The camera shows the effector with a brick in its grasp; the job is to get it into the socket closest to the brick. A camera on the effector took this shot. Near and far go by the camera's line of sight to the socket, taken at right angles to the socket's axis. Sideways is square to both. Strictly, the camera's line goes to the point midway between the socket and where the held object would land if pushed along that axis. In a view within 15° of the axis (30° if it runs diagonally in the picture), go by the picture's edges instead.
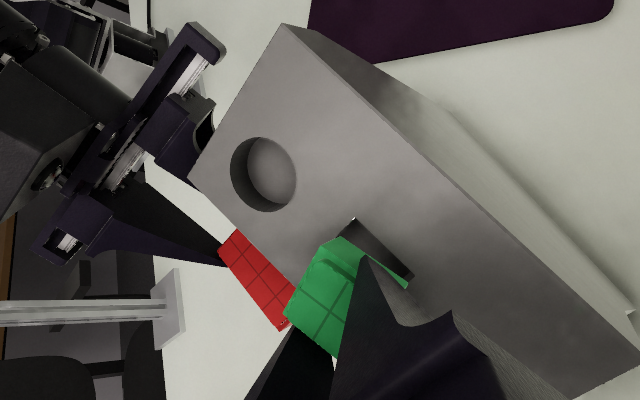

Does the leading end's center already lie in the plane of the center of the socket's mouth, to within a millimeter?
no
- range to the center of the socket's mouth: 17.7 cm
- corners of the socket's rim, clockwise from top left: (354, 216), (415, 275), (362, 321), (307, 266)
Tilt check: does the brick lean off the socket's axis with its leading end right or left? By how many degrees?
6 degrees right
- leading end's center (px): (353, 290)
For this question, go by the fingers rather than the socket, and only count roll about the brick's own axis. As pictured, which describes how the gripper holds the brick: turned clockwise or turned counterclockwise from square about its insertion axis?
It's held turned counterclockwise from square.
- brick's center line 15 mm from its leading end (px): (339, 303)
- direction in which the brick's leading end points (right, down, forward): [0.41, -0.09, 0.91]
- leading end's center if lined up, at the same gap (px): (347, 285)
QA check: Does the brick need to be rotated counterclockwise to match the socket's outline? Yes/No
No
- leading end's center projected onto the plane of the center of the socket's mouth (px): (364, 275)
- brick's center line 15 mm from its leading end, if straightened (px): (340, 310)
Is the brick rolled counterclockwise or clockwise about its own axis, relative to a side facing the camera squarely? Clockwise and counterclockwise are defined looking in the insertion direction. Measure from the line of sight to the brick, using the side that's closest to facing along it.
counterclockwise
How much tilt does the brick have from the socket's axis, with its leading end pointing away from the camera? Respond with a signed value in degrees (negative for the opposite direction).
8
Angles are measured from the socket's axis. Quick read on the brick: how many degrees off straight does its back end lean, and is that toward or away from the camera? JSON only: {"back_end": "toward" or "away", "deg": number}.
{"back_end": "toward", "deg": 8}
